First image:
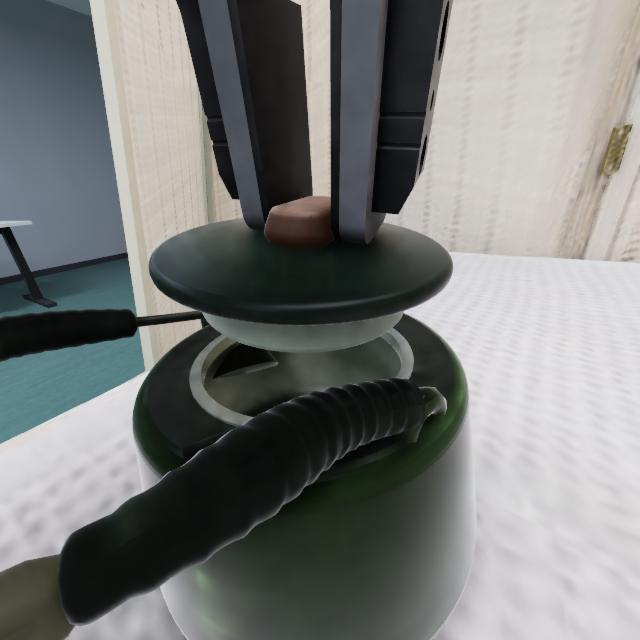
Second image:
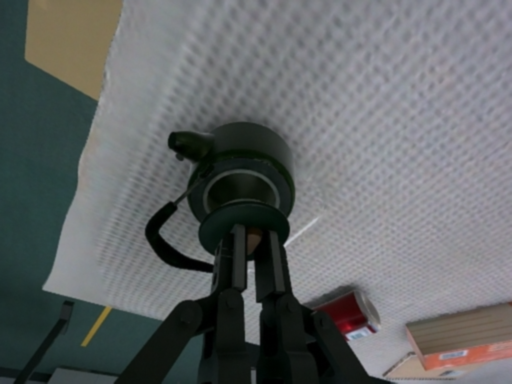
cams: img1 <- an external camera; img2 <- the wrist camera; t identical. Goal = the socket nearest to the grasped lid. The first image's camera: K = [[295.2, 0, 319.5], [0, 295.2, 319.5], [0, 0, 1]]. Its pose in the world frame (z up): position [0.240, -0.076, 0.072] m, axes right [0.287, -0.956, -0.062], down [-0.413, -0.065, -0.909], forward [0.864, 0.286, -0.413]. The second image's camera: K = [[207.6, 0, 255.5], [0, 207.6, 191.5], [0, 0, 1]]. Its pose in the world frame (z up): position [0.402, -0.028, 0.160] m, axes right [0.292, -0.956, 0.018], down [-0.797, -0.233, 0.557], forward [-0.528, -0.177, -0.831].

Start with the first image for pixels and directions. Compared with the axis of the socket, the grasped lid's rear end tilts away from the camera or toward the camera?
Toward

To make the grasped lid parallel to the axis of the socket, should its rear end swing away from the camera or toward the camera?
Away
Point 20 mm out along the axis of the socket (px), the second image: (240, 220)
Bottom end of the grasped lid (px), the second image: (244, 222)
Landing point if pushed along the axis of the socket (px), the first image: (310, 356)

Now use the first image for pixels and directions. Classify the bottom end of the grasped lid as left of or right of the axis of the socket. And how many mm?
2 mm right

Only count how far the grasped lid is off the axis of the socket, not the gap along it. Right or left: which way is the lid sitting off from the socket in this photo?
right
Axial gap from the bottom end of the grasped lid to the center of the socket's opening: 17 mm
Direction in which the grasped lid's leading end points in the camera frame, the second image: [-0.10, -0.64, 0.76]

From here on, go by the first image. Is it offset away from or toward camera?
Toward
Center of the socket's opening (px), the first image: (302, 349)
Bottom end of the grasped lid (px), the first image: (305, 296)
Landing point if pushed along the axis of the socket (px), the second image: (244, 207)
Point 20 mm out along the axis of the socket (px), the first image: (295, 280)
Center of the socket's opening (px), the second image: (241, 203)
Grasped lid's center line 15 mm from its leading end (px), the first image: (304, 234)

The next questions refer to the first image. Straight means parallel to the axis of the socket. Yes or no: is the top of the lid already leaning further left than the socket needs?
no

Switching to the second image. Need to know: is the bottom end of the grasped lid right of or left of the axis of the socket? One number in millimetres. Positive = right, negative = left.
3

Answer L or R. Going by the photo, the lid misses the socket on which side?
R

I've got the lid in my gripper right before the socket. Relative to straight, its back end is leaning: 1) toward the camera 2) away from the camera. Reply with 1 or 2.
2

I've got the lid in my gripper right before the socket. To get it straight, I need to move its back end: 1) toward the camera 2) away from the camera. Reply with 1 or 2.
1
